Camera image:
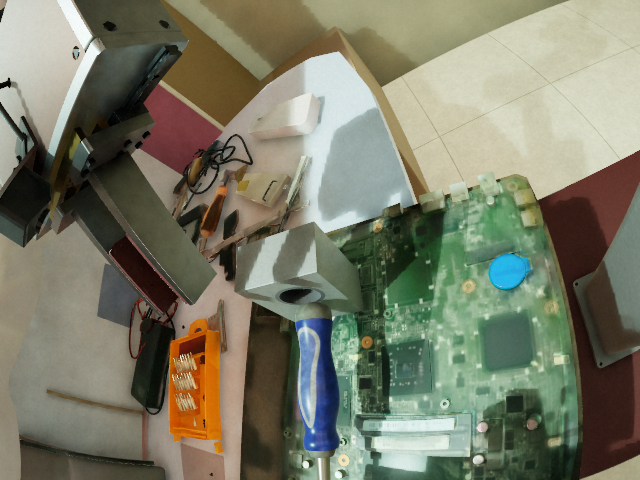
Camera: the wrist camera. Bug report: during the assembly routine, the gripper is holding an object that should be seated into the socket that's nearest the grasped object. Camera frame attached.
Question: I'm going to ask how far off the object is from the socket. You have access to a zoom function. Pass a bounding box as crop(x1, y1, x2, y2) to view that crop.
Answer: crop(230, 270, 400, 440)
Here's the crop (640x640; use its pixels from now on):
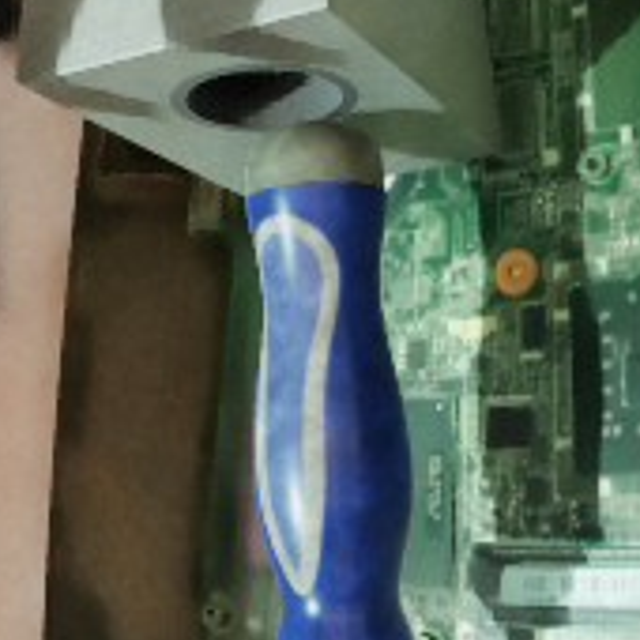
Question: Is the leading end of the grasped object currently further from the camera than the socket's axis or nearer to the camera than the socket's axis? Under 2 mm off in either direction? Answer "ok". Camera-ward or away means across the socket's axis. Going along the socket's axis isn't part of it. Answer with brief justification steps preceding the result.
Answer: Leading end at (312, 126), socket at (264, 100)
Gap along the axis ≈ 2.5 mm
Pushed straight in, it lands at (311, 112)
Its miss has a component of 13.2 px further from the camera
Scale that way ≈ 2.2 px/mm
Offset = 13.2 / 2.2 = 6.0 mm
=> Further
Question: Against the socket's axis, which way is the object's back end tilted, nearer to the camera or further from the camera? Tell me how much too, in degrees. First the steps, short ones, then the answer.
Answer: If it were straight, the object would be seen about 70° from end-on
It's seen about 74° from end-on
Its back end leans 74 - 70 = 4° further from the camera, so its leading end points nearer to the camera
=> Further, 4°
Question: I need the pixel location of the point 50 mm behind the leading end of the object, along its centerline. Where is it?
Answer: (330, 430)
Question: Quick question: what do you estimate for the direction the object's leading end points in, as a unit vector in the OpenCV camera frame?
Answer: [-0.06, -0.88, 0.47]
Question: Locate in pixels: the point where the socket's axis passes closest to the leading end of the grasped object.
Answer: (264, 115)
